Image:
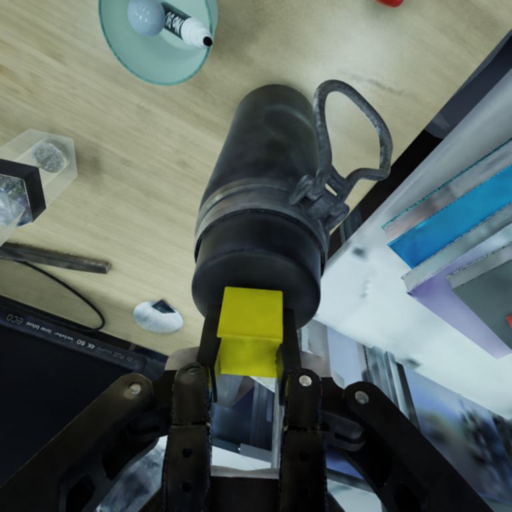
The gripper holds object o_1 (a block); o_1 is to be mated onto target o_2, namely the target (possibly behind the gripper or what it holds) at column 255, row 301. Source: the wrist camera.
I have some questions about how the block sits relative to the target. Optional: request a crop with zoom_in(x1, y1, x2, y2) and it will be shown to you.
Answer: zoom_in(120, 190, 340, 410)
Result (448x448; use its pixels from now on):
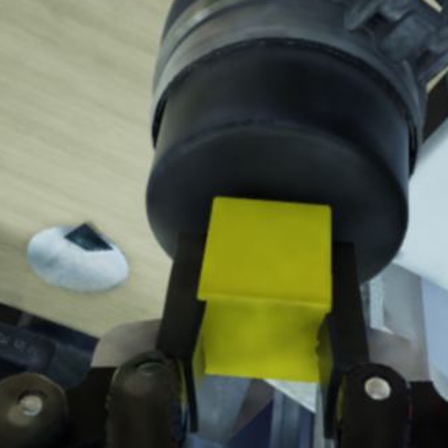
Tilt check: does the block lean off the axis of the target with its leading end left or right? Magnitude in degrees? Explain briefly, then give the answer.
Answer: Leading end at [271, 240]
20 mm back along its center line: [264, 309]
If it were straight, that would be at [263, 310]
The difference has a component of 0.8 px right
At about 4.68 px/mm, that's 0.8 / 4.68 = 0.2 mm
Its rear end leans asin(0.2 / 20) = 1° that way, so its leading end points left
=> Left, 1 degree
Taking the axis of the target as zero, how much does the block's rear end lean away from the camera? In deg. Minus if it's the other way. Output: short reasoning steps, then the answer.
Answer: If it were straight, the block would be seen about 48° from end-on
It's seen about 47° from end-on
Its rear end leans 48 - 47 = 1° towards the camera, so its leading end points away from the camera
=> -1
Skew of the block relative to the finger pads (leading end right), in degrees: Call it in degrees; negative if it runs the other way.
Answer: 3
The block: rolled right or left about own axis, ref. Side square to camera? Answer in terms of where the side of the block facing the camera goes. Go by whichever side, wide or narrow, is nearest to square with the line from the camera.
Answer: Left
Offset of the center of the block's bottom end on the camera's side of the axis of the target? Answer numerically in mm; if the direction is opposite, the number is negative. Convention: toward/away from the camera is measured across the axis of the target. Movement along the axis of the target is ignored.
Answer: 0.5
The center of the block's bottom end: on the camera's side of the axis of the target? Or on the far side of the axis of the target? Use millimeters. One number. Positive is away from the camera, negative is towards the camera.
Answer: -0.5
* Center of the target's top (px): [275, 226]
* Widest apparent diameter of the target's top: 258 px
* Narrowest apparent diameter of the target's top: 178 px
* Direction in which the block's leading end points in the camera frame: [0.07, -0.62, 0.78]
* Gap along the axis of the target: 4.9 mm
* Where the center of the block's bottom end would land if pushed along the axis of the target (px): [273, 225]
